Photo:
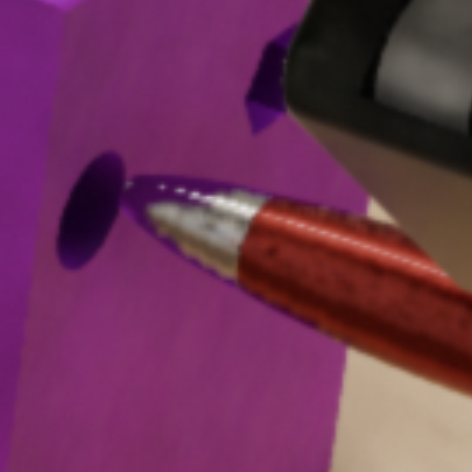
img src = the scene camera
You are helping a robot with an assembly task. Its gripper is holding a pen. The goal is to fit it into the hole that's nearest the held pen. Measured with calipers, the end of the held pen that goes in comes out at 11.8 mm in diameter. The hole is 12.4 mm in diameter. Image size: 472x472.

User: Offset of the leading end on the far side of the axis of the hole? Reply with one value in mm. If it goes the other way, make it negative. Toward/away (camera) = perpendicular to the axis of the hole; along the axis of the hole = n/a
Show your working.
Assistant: Leading end at (128, 192), hole at (91, 210)
Gap along the axis ≈ 4.5 mm
Pushed straight in, it lands at (89, 176)
Its miss has a component of 14.8 px to the near side
Scale that way ≈ 4.24 px/mm
Offset = 14.8 / 4.24 = 3.5 mm
=> -3.5
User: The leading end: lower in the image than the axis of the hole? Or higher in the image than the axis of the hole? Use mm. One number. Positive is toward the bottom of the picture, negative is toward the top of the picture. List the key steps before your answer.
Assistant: Leading end at (128, 192), hole at (91, 210)
Gap along the axis ≈ 4.5 mm
Pushed straight in, it lands at (89, 176)
Its miss has a component of 31.5 px toward the top of the picture
Scale that way ≈ 10.34 px/mm
Offset = 31.5 / 10.34 = 3.0 mm
=> -3.0
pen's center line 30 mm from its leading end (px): (395, 297)
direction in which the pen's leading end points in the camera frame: [-0.84, -0.33, 0.43]
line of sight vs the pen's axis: 65°
